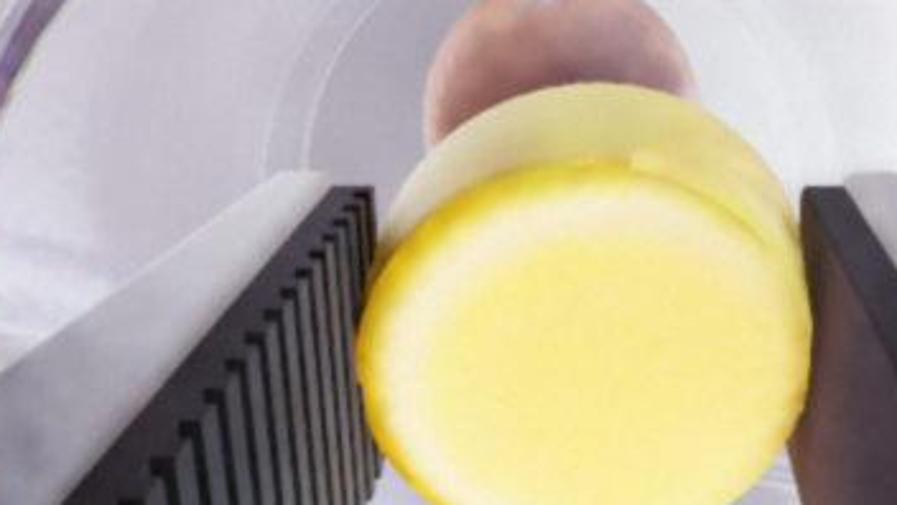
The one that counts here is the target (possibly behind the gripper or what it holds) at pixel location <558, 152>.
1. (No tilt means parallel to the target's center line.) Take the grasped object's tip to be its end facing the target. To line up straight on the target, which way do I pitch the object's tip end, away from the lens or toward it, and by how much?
Away from the lens, 7°

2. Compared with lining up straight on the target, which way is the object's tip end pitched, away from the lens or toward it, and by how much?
Toward the lens, 7°

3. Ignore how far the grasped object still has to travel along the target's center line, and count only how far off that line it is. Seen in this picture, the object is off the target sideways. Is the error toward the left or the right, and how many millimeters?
Toward the right, 2.6 mm

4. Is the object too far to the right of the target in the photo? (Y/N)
Y

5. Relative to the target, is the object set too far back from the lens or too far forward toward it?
Too far back from the lens, 4.4 mm.

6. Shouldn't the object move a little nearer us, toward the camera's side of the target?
Yes

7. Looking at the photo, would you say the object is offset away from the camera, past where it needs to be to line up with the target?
Yes
